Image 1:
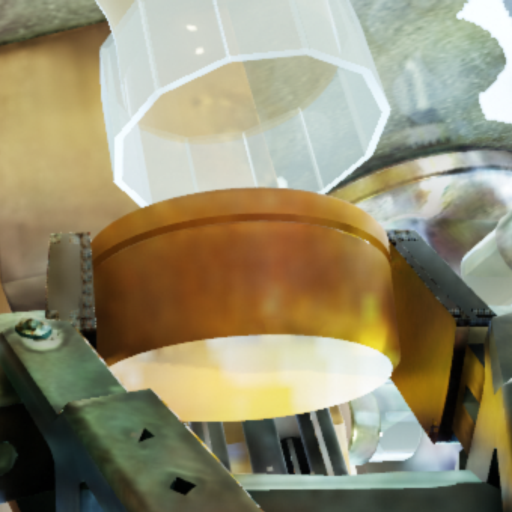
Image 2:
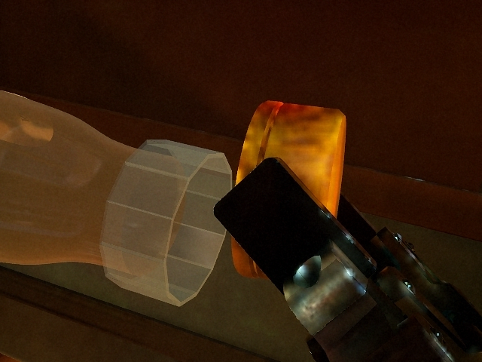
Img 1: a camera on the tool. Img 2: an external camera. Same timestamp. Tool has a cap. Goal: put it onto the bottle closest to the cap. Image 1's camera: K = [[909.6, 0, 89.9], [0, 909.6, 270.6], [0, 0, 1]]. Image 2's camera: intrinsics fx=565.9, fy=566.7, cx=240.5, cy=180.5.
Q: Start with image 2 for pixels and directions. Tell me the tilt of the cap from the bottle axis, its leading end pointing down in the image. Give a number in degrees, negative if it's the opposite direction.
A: 6

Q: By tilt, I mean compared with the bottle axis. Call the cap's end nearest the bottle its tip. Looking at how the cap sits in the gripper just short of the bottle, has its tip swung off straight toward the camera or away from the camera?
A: Its tip has swung 5° toward the camera.

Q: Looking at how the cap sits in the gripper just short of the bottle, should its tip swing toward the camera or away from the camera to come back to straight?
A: Its tip should swing 5° away from the camera.

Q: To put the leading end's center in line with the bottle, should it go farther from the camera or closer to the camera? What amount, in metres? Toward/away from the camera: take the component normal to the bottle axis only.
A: 0.0007 m closer

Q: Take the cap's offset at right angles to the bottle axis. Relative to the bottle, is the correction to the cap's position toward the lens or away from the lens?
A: Toward the lens
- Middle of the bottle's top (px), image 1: (248, 148)
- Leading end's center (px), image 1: (230, 257)
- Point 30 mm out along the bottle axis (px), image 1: (288, 300)
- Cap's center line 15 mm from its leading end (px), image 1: (237, 336)
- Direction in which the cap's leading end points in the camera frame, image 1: [-0.01, -0.91, 0.42]
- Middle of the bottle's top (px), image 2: (202, 228)
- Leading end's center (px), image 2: (254, 188)
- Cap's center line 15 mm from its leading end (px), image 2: (304, 195)
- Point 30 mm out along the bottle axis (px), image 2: (296, 255)
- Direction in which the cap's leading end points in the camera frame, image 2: [-0.97, -0.13, 0.22]
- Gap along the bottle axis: 0.0125 m
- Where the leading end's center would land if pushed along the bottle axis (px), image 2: (216, 178)
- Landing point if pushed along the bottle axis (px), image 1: (217, 200)

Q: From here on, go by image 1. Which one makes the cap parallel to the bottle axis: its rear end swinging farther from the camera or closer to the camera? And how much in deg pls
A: 3° closer
